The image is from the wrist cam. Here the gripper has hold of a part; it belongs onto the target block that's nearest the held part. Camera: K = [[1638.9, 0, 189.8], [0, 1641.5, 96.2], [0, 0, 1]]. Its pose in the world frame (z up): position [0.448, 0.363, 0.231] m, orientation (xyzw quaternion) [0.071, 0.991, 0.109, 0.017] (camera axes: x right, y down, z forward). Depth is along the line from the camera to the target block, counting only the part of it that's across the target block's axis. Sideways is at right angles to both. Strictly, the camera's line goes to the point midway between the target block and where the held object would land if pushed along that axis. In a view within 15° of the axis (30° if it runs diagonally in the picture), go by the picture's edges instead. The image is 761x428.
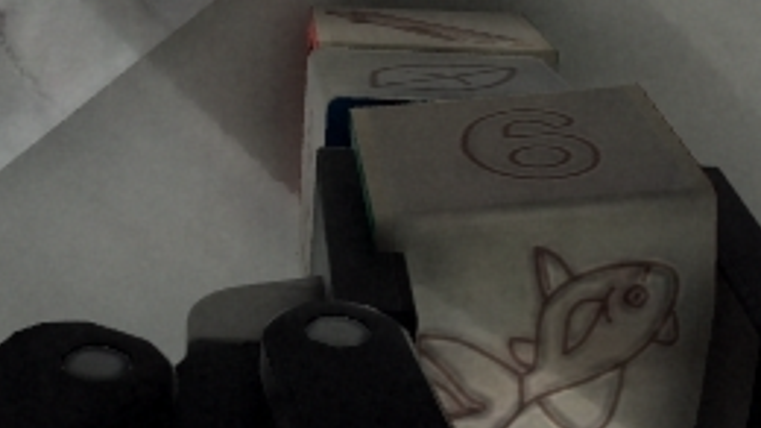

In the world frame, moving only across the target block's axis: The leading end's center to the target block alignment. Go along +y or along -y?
+y
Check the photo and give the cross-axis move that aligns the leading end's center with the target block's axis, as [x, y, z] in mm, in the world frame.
[4.2, 1.2, 0.0]
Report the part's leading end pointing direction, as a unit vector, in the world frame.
[-0.01, -0.11, -0.99]
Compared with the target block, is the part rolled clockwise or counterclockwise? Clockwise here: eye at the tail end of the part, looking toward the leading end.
Counterclockwise
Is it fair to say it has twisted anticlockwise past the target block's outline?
Yes
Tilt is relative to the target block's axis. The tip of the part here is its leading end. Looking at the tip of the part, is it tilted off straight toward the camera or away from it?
Toward
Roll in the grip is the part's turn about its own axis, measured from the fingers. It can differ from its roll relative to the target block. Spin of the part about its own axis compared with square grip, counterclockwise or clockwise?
Counterclockwise
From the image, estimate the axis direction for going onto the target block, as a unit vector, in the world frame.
[0.00, 0.00, -1.00]
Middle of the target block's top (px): x=456, y=234
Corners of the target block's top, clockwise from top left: x=326, y=96, x=607, y=109, x=581, y=368, x=310, y=355
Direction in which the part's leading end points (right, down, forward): [0.01, -0.33, 0.94]
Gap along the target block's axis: 2 mm
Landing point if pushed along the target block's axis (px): x=493, y=218
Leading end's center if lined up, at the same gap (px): x=458, y=239
